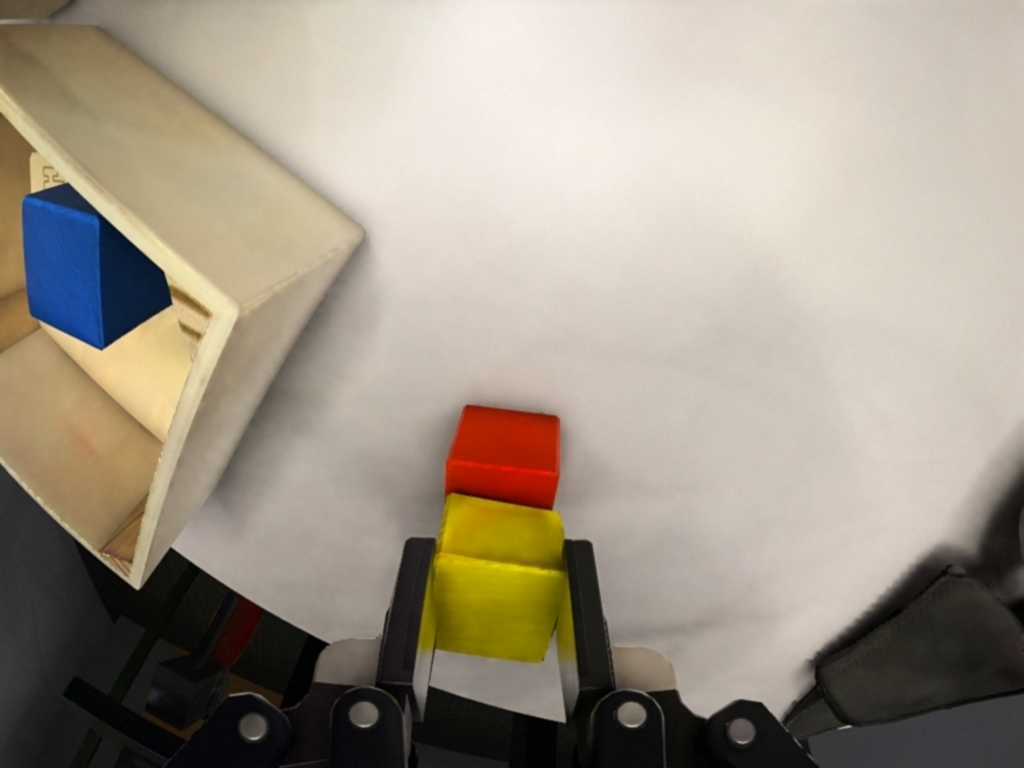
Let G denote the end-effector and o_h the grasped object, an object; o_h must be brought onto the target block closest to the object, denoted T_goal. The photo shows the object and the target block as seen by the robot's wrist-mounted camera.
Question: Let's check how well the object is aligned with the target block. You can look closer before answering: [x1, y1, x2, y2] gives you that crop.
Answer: [320, 380, 650, 710]
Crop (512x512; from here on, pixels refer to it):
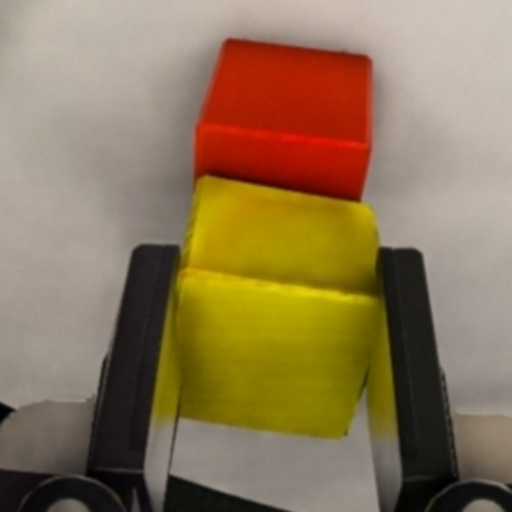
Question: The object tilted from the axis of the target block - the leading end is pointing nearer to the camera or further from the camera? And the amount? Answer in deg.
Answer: Further, 14°
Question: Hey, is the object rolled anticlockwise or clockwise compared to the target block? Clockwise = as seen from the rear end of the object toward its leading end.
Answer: Clockwise
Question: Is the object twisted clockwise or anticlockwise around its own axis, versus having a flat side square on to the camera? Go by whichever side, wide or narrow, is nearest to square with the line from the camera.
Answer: Clockwise
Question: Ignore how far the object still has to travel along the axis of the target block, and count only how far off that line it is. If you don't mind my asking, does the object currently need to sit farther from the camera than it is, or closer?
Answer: closer
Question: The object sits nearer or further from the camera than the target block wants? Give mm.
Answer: Further, 9.2 mm.
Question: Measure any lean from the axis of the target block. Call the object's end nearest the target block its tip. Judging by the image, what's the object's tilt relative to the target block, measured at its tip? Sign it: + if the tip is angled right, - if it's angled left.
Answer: -4°
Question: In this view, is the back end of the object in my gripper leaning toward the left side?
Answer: No
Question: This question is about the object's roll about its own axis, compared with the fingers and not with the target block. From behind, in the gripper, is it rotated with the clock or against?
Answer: with
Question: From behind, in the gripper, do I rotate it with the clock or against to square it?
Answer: against
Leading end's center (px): (270, 260)
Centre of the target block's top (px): (275, 200)
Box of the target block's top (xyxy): [191, 123, 373, 266]
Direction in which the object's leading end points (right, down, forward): [-0.02, -0.28, 0.96]
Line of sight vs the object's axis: 35°
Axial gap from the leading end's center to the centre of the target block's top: 5.6 mm
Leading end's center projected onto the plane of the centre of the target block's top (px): (274, 237)
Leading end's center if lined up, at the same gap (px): (272, 223)
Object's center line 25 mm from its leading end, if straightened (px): (252, 376)
